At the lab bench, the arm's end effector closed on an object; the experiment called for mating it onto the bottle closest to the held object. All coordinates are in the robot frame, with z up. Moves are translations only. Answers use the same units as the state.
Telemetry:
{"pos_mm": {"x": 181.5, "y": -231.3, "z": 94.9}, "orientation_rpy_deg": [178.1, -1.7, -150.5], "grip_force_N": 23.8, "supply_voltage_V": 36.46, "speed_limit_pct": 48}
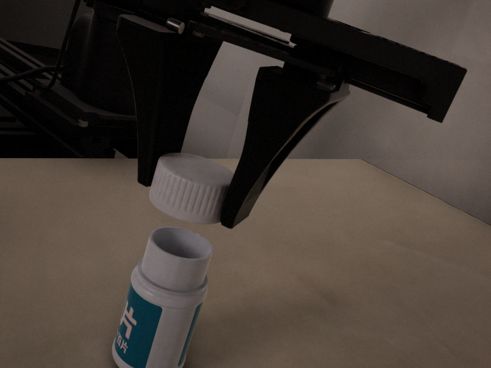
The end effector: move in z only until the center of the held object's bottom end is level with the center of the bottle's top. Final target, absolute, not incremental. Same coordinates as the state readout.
{"x": 181.5, "y": -231.3, "z": 72.4}
